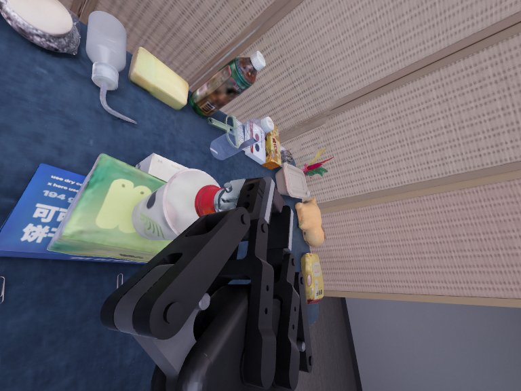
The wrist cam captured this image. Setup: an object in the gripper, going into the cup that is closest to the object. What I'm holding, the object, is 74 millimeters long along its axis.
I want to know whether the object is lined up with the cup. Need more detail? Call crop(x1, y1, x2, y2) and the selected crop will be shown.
crop(100, 130, 300, 330)
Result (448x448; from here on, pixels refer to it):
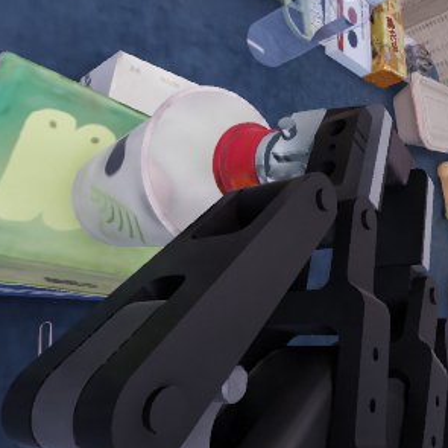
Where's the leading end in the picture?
(245, 165)
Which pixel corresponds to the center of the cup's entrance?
(224, 167)
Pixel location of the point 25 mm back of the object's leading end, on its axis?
(287, 162)
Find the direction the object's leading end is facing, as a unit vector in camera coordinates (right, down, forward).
[-0.83, 0.07, 0.56]
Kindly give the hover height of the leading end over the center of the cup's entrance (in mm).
7.4
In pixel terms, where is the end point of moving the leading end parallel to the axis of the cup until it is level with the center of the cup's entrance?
(234, 168)
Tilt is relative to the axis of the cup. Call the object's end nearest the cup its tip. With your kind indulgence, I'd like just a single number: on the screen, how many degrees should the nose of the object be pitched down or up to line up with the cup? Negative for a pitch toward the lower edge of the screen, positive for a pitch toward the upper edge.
-9°
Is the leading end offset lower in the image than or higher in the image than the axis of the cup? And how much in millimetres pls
1.8 mm lower
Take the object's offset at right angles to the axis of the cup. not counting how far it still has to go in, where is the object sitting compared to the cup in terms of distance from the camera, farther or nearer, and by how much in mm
farther, 5.1 mm
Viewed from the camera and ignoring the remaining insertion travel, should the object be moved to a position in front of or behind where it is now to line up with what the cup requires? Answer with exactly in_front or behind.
in_front
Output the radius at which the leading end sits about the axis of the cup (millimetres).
5.4
